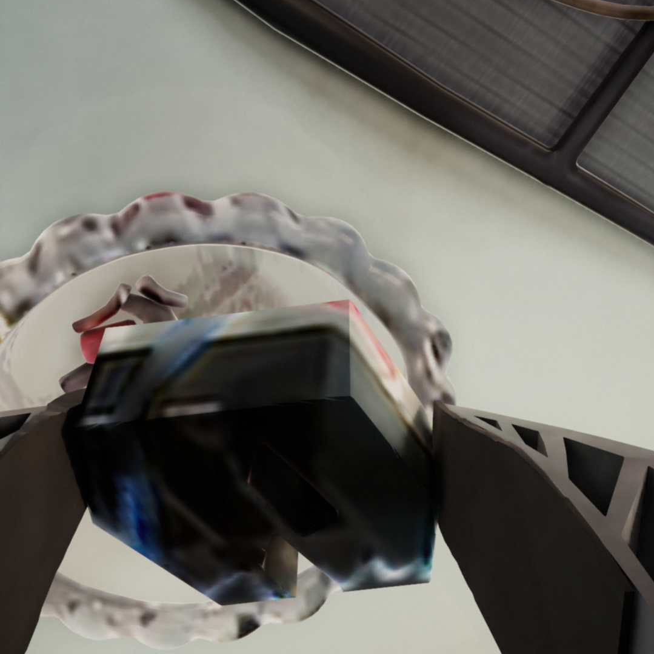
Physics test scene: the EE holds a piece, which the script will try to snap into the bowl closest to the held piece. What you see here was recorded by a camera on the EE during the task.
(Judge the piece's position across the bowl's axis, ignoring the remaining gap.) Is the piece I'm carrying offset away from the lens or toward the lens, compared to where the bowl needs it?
It's offset toward the lens.
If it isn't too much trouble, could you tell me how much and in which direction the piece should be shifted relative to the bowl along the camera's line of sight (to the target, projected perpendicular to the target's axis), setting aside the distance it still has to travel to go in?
11.8 mm away from the camera
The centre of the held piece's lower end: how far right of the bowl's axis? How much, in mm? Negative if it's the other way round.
11.6
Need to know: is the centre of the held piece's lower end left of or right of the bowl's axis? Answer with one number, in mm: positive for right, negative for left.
11.6
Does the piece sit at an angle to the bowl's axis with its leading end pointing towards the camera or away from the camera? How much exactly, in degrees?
15° towards
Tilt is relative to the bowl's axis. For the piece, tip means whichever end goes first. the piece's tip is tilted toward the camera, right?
yes
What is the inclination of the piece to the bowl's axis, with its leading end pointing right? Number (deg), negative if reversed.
9
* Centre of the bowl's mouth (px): [207, 455]
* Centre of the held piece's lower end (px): [278, 422]
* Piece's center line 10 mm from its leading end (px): [277, 478]
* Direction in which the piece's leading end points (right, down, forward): [-0.09, -0.66, 0.75]
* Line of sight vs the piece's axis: 52°
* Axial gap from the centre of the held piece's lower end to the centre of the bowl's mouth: 10.3 mm
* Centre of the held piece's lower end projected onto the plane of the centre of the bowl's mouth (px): [269, 384]
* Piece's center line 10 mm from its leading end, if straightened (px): [287, 464]
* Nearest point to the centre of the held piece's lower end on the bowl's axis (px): [211, 496]
